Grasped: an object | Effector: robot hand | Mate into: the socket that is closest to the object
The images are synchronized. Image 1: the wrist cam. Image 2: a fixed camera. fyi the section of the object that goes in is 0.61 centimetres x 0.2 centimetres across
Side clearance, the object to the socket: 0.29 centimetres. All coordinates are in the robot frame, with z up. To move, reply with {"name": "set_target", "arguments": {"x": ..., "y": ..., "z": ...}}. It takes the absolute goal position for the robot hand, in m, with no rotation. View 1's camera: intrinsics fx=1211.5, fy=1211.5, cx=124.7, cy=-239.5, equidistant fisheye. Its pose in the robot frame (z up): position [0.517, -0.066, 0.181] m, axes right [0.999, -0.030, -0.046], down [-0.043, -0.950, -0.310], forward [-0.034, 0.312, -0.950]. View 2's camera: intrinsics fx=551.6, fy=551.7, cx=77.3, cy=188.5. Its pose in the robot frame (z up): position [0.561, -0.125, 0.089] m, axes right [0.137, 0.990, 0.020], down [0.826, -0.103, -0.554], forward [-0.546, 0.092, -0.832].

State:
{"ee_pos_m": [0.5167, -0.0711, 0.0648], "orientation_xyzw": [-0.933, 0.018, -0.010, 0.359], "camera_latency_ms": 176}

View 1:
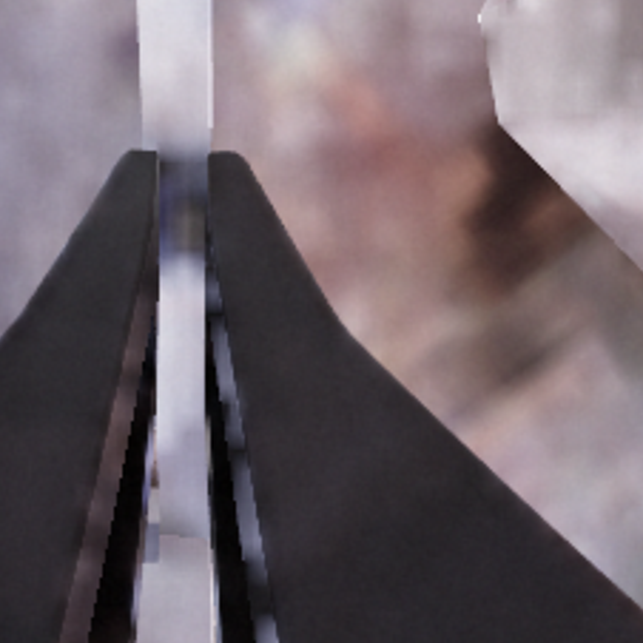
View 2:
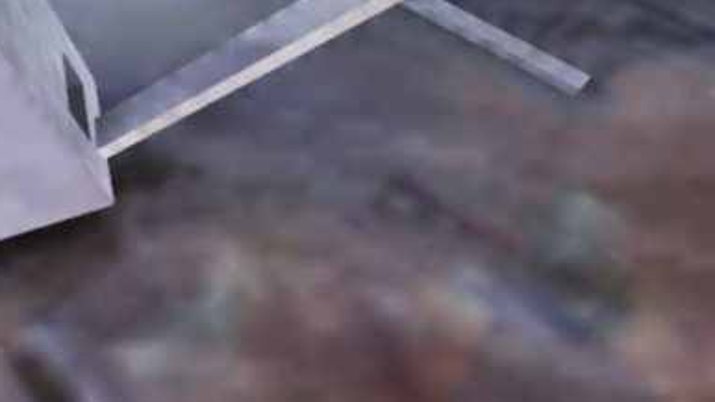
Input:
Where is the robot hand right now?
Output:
[0.5167, -0.0711, 0.0648]

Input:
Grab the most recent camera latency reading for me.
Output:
176 ms

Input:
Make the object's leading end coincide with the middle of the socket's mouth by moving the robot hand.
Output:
{"name": "set_target", "arguments": {"x": 0.5074, "y": -0.0729, "z": 0.0632}}

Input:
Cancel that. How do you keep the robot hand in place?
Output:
{"name": "set_target", "arguments": {"x": 0.5167, "y": -0.0711, "z": 0.0648}}
